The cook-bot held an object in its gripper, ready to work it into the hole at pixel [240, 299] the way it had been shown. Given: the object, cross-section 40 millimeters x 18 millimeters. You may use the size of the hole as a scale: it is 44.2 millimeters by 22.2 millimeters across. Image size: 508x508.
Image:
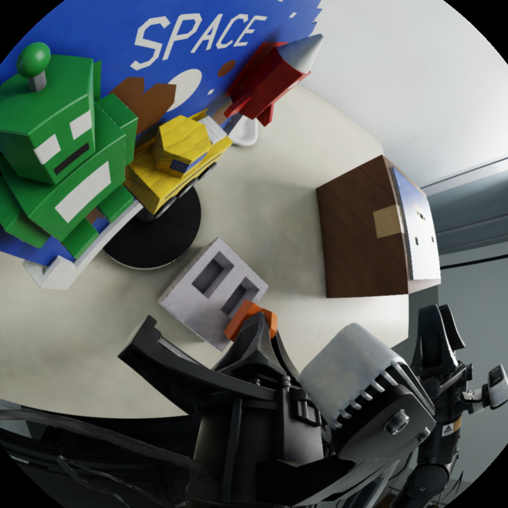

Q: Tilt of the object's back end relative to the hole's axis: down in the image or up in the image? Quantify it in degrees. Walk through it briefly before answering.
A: Leading end at [241, 320]
10 mm back along its center line: [244, 322]
If it were straight, that would be at [245, 321]
The difference has a component of 1.6 px down in the image
At about 1.03 px/mm, that's 1.6 / 1.03 = 1.6 mm
Its back end leans asin(1.6 / 10) = 9° that way, so its leading end points up in the image
Answer: 9° down
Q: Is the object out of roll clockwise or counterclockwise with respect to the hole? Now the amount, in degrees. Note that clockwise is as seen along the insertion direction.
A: 7° counterclockwise
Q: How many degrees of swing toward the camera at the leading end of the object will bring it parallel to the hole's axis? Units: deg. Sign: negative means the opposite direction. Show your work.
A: Leading end at [241, 320]
10 mm back along its center line: [244, 322]
If it were straight, that would be at [245, 321]
The difference has a component of 0.8 px toward the camera
At about 0.93 px/mm, that's 0.8 / 0.93 = 0.9 mm
Its back end leans asin(0.9 / 10) = 5° that way, so its leading end points away from the camera
Answer: 5
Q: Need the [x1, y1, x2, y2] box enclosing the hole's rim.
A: [220, 276, 259, 322]
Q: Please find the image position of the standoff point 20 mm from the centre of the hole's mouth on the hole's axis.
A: [250, 299]
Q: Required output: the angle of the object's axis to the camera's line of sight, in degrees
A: 25
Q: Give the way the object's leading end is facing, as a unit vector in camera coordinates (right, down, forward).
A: [-0.40, 0.03, 0.92]
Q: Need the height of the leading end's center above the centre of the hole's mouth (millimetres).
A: 6.6
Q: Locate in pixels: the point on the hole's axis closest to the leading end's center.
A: [243, 299]
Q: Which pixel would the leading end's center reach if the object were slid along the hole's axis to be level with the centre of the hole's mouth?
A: [238, 319]
